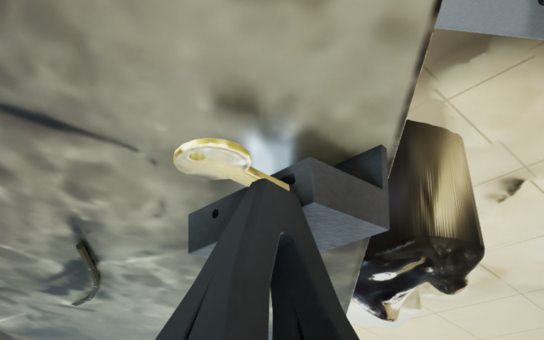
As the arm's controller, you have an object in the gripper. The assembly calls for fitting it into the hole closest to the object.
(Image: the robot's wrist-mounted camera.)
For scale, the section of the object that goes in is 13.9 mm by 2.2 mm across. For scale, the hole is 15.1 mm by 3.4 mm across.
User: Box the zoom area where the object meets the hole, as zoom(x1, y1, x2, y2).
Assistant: zoom(110, 50, 330, 270)
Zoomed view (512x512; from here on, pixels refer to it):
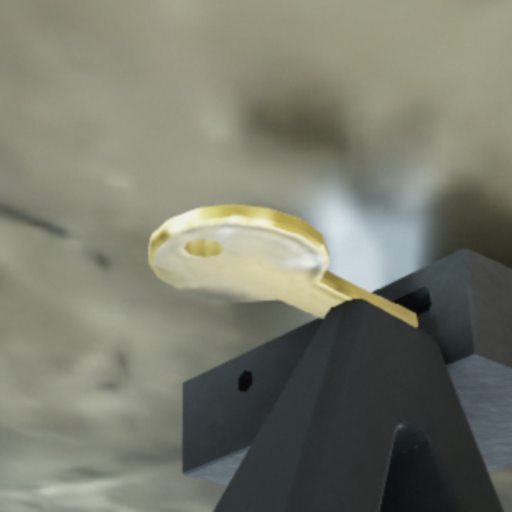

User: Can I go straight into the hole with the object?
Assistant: No. Tilt the object's tail end 3° down in the image, pivoting on its leading end. Move the object 0.1 cm up in the image and 0.9 cm farther from the camera. Then guide it straight in.

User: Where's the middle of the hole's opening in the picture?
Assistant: (386, 316)

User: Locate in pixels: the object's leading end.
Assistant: (400, 329)

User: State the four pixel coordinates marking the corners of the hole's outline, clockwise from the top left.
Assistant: (344, 323), (429, 284), (431, 308), (345, 347)

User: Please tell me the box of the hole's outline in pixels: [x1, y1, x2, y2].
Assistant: [344, 284, 431, 347]

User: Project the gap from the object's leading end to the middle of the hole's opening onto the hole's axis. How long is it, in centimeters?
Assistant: 0.5 cm

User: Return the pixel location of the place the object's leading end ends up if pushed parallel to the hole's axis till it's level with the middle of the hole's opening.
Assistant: (428, 339)

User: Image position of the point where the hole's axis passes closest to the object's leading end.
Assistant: (358, 306)
